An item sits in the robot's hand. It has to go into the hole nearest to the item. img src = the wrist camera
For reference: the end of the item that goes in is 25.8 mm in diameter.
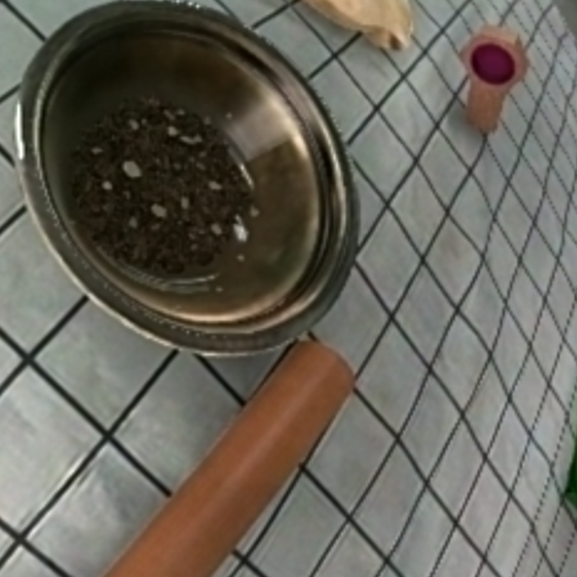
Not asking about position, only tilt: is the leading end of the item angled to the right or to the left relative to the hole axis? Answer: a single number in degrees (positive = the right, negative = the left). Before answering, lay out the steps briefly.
Leading end at (325, 366)
50 mm back along its center line: (241, 474)
If it were straight, that would be at (255, 484)
The difference has a component of 17.0 px to the left
At about 3.11 px/mm, that's 17.0 / 3.11 = 5.5 mm
Its tail end leans asin(5.5 / 50) = 6° that way, so its leading end points to the right
Final answer: 6
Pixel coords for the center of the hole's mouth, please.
(492, 64)
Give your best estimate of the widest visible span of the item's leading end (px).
73 px
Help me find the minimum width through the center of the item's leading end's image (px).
36 px
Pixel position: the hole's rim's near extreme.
(500, 47)
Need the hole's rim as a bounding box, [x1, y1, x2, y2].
[471, 44, 513, 84]
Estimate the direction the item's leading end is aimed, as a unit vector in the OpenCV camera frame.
[0.63, -0.70, 0.33]
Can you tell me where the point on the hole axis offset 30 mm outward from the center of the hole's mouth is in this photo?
(484, 84)
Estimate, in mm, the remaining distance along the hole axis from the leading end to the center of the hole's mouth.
Hard to tell at this size: probably 224 to 265 mm. A closer look would settle it.
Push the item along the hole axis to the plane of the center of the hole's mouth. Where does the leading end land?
(481, 60)
